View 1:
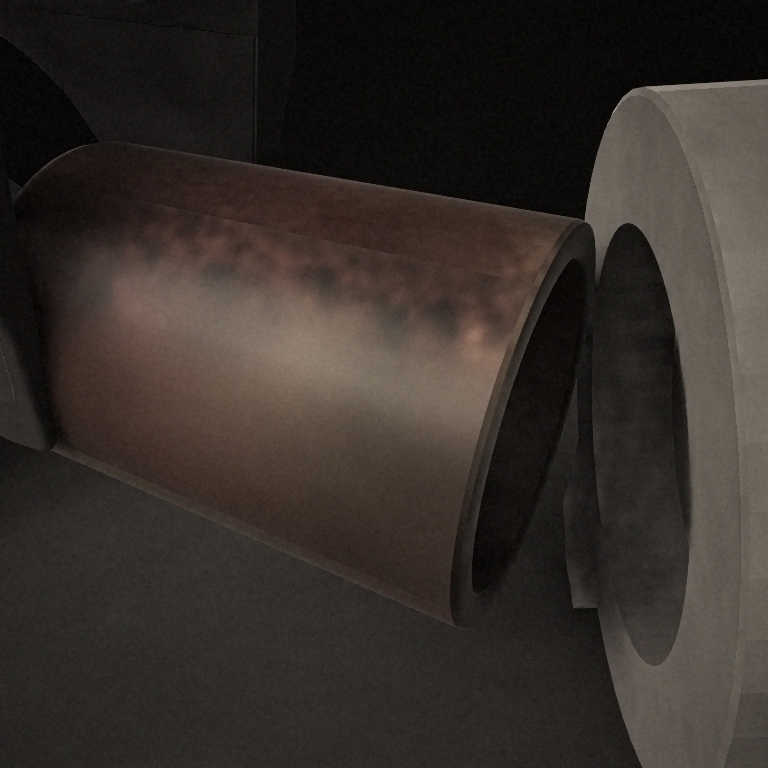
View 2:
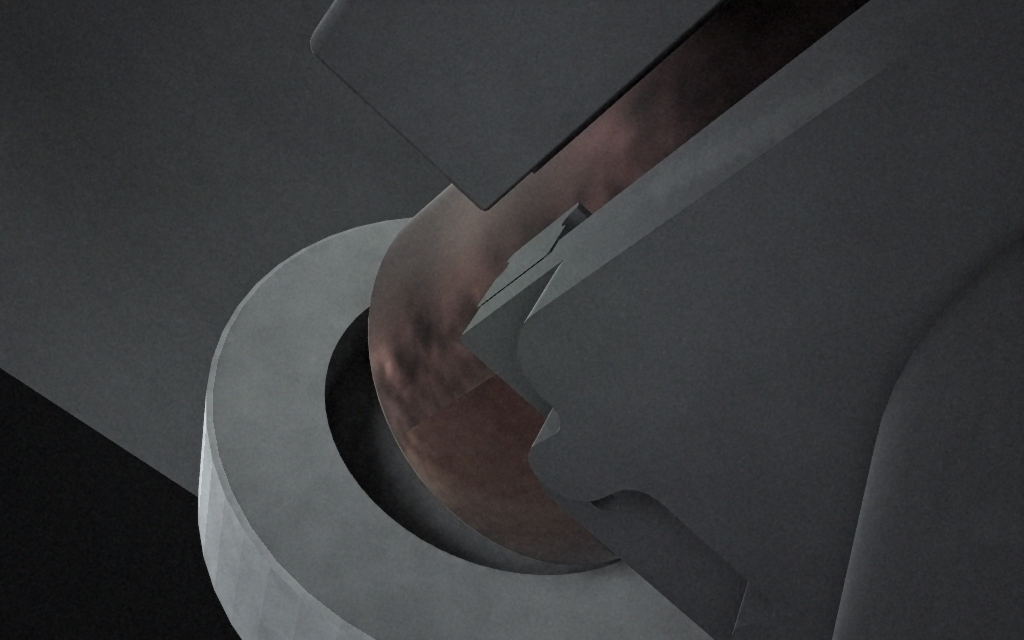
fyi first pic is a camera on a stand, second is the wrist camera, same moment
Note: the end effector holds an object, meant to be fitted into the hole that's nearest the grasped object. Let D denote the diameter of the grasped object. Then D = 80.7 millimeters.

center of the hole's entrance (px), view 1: (630, 441)
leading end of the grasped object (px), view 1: (535, 428)
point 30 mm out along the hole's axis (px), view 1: (471, 447)
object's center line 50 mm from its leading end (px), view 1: (307, 360)
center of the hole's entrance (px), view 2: (514, 407)
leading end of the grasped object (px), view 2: (548, 365)
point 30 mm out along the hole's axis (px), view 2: (554, 310)
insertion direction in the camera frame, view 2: [-0.26, 0.69, 0.67]
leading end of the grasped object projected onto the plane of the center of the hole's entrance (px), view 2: (525, 419)
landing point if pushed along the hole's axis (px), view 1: (626, 424)

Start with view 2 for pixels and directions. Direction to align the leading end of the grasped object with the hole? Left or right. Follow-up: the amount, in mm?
left, 3.1 mm

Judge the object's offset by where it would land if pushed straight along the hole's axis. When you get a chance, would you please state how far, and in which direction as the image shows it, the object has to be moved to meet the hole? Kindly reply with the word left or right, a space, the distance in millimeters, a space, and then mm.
left 3.1 mm

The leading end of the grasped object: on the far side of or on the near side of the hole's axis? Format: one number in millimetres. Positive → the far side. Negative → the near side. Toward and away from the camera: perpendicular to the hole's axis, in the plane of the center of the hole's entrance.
-2.0

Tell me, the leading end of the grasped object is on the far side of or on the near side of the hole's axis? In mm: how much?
near side, 2.0 mm

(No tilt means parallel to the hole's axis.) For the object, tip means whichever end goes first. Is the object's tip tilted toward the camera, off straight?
No.

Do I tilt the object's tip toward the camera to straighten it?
Yes.

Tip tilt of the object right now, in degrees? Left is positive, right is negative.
+22°

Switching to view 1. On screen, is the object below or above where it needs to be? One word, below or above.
above

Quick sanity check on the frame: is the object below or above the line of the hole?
Above

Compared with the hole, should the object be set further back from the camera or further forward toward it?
Further forward

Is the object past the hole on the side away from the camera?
Yes
